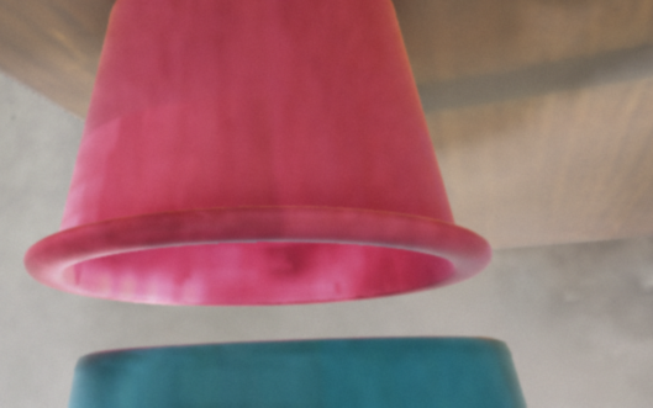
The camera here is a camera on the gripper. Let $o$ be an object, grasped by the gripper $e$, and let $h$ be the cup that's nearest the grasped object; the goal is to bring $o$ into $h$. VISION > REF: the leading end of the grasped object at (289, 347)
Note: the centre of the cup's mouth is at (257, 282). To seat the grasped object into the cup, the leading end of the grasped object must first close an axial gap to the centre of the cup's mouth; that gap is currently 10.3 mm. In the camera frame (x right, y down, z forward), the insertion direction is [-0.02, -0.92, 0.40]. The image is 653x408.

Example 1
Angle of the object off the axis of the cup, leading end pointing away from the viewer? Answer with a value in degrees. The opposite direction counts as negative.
-1
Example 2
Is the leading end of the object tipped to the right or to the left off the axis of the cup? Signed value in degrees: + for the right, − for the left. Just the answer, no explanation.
-1
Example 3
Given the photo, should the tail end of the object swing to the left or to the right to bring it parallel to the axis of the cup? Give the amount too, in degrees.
left, 1°
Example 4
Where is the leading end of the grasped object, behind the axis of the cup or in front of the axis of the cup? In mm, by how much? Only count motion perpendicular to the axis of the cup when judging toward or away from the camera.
in front, 9.7 mm
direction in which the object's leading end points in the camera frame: [-0.03, -0.92, 0.38]
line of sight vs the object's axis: 88°
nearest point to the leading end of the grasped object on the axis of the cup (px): (259, 351)
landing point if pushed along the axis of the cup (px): (286, 271)
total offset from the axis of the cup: 10.6 mm
